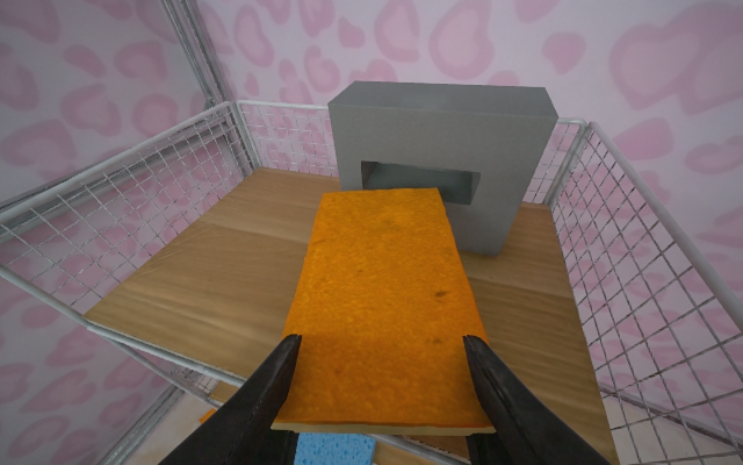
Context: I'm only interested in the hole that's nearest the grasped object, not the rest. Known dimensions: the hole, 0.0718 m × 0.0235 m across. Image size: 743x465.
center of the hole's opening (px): x=416, y=182
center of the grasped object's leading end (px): x=379, y=200
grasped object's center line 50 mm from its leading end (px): x=380, y=262
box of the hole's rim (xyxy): [360, 158, 481, 205]
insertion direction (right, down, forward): [0.30, -0.68, 0.67]
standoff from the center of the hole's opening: 17.0 mm
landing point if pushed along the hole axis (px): x=387, y=185
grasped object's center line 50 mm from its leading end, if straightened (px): x=350, y=262
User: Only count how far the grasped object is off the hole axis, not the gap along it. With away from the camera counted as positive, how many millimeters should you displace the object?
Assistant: -10.2 mm
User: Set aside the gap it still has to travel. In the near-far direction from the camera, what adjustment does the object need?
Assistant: Move it nearer the camera.
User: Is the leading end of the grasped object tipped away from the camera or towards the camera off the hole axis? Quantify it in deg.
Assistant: away, 8°
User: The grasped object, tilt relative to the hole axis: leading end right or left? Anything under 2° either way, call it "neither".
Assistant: left
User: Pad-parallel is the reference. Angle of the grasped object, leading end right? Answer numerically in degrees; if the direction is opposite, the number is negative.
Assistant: 0
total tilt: 17°
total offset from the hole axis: 19.2 mm
